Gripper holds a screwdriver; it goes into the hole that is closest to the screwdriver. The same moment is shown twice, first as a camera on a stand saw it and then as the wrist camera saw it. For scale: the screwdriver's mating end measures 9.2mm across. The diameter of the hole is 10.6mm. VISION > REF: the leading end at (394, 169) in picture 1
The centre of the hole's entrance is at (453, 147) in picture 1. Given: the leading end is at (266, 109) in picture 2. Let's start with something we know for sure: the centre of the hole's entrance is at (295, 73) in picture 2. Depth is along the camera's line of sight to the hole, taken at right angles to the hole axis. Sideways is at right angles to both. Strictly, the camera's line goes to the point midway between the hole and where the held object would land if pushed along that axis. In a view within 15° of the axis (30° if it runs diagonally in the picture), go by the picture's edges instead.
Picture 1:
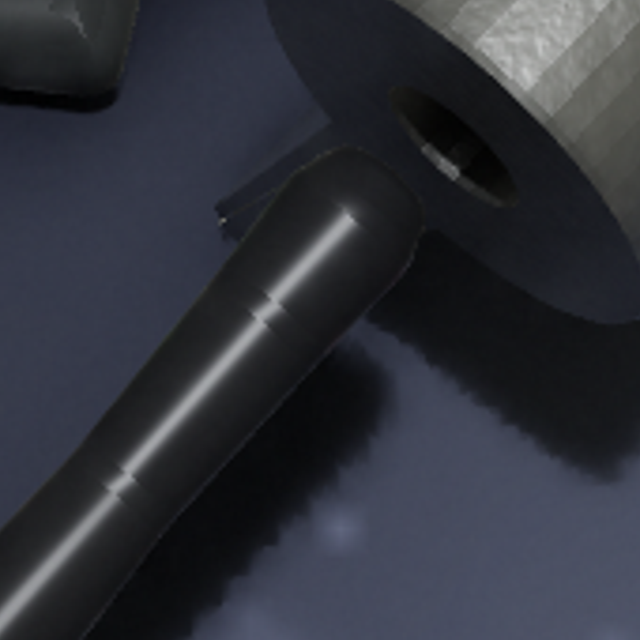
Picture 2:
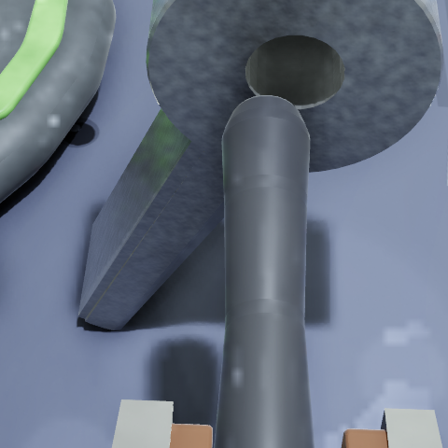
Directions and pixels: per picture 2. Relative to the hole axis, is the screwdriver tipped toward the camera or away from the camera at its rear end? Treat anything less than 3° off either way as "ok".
Away

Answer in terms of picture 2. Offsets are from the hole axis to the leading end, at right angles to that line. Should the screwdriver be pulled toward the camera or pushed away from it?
pulled

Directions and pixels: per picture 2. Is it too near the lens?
No
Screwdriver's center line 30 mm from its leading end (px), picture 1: (83, 532)
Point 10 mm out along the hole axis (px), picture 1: (347, 259)
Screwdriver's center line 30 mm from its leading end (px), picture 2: (264, 358)
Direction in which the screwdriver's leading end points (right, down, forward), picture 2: [-0.02, -0.79, 0.61]
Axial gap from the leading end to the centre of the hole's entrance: 3 mm
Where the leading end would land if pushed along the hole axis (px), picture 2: (266, 93)
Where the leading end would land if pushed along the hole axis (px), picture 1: (420, 141)

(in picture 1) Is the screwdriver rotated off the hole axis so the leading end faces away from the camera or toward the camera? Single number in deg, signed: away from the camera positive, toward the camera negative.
-5

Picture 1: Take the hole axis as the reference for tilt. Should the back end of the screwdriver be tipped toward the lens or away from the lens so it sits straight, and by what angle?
Toward the lens, 5°
